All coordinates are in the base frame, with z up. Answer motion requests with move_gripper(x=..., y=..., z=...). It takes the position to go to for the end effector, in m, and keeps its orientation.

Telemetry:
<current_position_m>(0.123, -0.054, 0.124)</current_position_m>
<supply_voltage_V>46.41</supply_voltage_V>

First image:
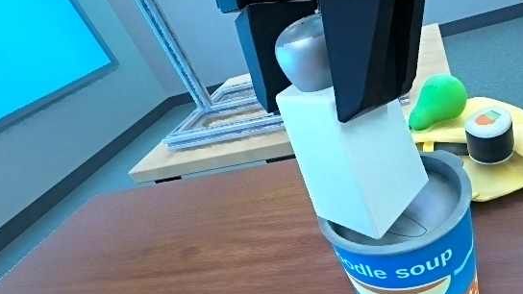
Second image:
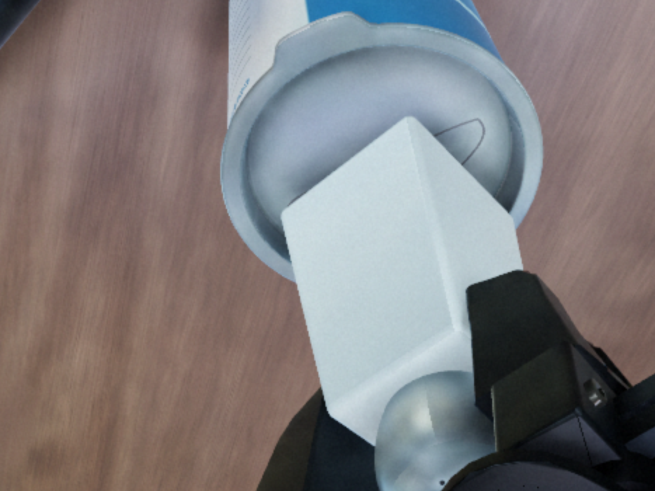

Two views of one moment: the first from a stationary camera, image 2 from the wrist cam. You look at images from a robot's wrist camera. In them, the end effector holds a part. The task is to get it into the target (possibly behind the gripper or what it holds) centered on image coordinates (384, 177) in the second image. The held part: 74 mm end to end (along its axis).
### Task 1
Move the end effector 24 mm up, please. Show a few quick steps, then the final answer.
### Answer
Now at (0.123, -0.054, 0.124)
Move by (0.000, 0.000, 0.024)
x: 0.123 + 0.000 = 0.123
y: -0.054 + 0.000 = -0.054
z: 0.124 + 0.024 = 0.148
=> move_gripper(x=0.123, y=-0.054, z=0.148)

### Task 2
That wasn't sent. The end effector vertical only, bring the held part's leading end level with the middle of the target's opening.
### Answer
move_gripper(x=0.123, y=-0.054, z=0.122)
